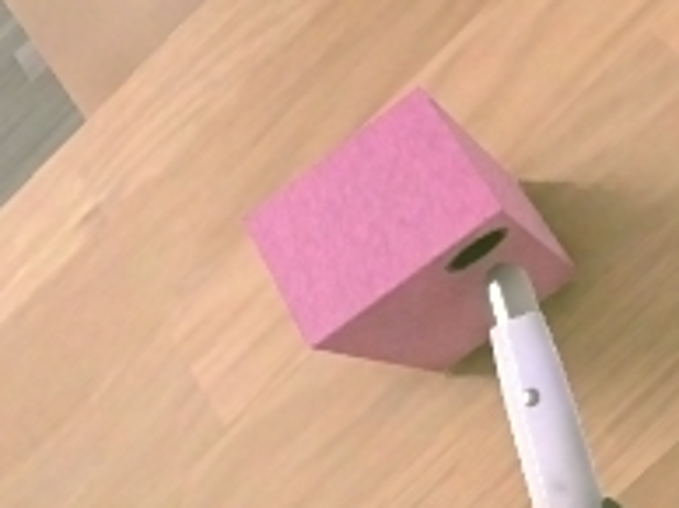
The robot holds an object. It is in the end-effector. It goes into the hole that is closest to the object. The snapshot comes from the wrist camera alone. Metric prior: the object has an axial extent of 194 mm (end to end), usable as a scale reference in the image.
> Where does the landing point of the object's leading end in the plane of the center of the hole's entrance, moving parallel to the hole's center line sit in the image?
x=488, y=247

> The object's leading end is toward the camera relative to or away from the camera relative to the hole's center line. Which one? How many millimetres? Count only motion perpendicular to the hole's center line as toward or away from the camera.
Unclear from this view: probably between 1 mm toward and 9 mm away. I'd look again from closer, or from another side.

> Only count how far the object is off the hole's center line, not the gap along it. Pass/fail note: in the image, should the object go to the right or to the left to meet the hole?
To the left

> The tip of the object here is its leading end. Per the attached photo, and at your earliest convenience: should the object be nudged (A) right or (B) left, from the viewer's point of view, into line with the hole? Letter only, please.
B

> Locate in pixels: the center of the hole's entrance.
x=477, y=250

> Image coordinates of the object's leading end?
x=499, y=263

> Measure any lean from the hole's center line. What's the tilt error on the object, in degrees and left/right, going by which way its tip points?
15° right

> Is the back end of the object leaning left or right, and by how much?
Left, 15°

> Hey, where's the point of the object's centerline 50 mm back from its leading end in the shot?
x=561, y=472

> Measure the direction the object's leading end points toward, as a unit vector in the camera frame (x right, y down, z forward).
[-0.27, -0.87, 0.41]

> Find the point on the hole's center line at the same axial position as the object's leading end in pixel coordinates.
x=488, y=266

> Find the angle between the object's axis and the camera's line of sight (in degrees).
70°

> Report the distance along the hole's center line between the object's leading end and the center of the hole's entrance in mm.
5 mm

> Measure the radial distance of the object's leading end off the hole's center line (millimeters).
4 mm
